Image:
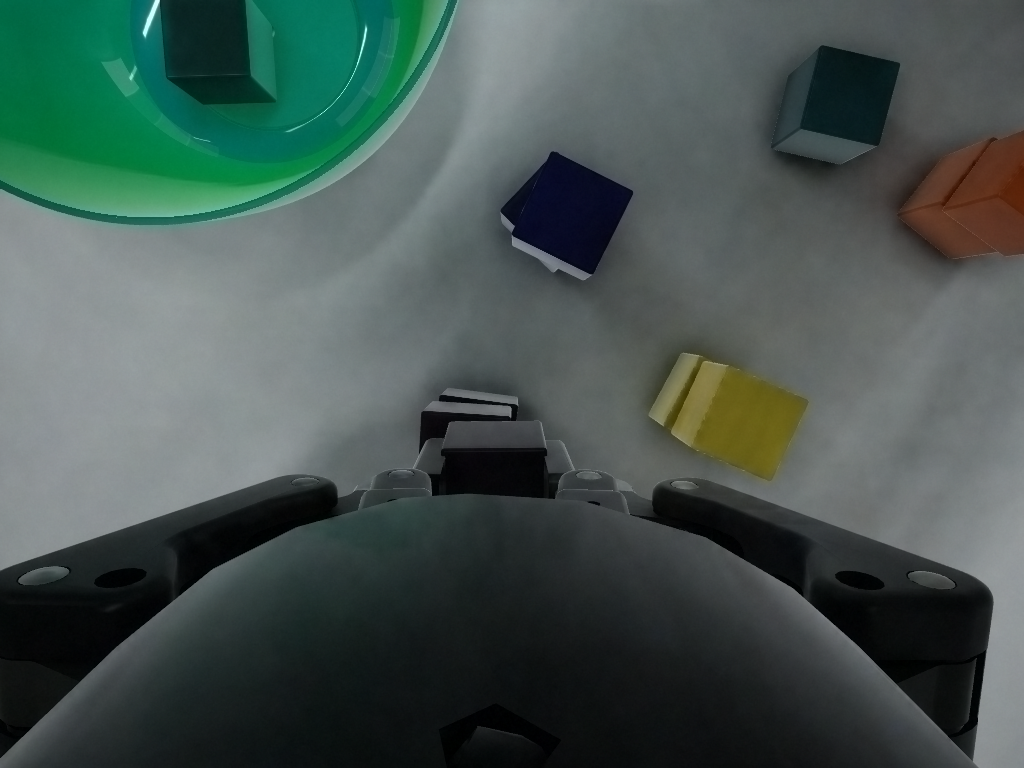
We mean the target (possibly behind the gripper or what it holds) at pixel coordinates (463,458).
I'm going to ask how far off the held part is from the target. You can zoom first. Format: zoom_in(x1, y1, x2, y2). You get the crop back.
zoom_in(360, 350, 620, 610)
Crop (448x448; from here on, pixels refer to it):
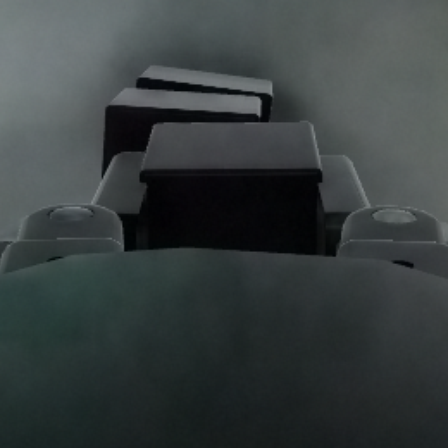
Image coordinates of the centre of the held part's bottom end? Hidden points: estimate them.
x=233, y=197
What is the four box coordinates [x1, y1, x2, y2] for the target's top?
[95, 104, 261, 268]
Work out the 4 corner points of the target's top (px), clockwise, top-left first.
x=104, y=104, x=261, y=114, x=251, y=268, x=95, y=258
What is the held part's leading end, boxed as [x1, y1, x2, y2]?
[152, 120, 312, 272]
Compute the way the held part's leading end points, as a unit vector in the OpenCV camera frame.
[-0.02, -0.21, 0.98]
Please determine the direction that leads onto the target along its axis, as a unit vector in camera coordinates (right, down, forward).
[0.00, -0.09, 1.00]
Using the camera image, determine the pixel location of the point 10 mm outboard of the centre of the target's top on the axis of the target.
x=173, y=199
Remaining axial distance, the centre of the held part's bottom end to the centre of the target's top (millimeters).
Can't tell exactly from nearly end-on: probably 0 to 12 mm. A side view would settle it.
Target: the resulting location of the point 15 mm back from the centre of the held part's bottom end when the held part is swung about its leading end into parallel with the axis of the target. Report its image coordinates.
x=230, y=218
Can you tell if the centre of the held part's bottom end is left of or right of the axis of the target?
Right
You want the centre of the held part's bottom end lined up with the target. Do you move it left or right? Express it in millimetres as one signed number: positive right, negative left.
-9.2
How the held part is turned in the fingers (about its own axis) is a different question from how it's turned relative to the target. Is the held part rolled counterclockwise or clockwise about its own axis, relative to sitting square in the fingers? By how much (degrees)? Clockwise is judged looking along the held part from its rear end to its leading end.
1 degree counterclockwise
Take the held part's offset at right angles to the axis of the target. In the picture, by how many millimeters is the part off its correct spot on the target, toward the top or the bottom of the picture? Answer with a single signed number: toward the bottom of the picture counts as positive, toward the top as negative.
+1.1 mm
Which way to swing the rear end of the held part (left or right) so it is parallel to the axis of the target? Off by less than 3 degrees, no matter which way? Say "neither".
neither
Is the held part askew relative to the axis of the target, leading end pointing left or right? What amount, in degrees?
1 degree left
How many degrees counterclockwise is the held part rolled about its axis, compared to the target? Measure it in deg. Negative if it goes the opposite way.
4
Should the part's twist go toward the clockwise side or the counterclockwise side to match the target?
clockwise
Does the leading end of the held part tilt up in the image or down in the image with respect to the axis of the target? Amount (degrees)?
7 degrees up
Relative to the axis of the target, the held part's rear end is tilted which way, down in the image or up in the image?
Down
